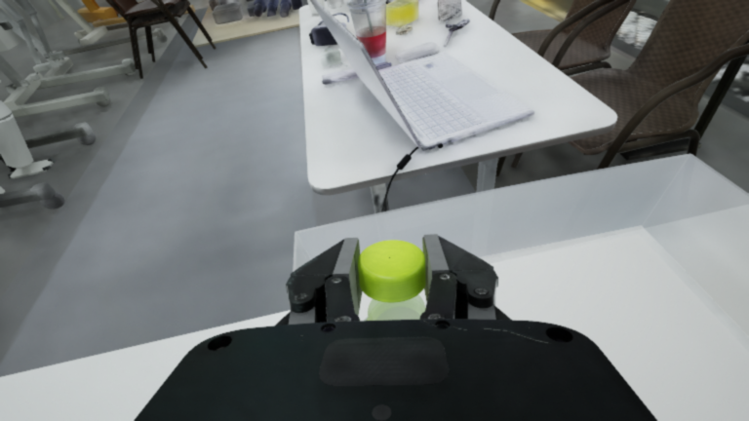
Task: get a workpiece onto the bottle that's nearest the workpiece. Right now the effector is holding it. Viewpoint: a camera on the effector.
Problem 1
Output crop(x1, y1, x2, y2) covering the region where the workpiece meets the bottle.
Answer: crop(310, 220, 460, 370)
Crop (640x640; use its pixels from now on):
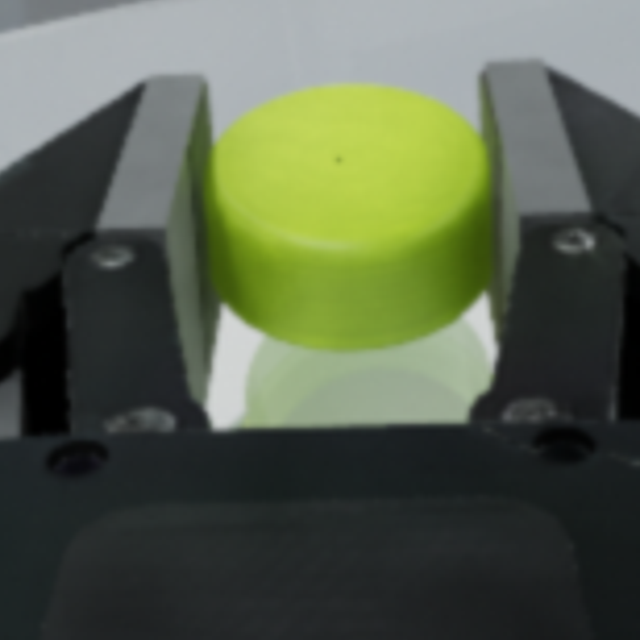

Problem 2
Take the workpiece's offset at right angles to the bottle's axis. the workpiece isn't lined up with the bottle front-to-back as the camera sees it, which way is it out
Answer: back, away from the camera

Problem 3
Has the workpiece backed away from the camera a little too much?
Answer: Yes

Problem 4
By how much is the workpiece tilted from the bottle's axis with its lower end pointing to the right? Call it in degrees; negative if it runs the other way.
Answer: -5

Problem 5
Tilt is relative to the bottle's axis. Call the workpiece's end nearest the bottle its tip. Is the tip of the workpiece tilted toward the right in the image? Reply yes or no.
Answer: no

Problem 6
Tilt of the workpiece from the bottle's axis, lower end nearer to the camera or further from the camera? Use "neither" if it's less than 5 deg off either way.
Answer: Nearer
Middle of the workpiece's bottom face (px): [351, 252]
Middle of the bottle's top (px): [368, 386]
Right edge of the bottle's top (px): [493, 366]
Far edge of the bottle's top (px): [351, 282]
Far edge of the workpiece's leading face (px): [334, 169]
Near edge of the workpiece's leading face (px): [371, 350]
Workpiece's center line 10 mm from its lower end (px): [347, 174]
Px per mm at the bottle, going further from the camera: 8.6
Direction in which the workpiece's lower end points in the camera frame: [0.07, 0.88, 0.47]
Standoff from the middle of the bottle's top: 7.6 mm
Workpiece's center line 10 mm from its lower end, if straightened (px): [342, 193]
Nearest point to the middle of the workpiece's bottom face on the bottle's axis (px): [361, 345]
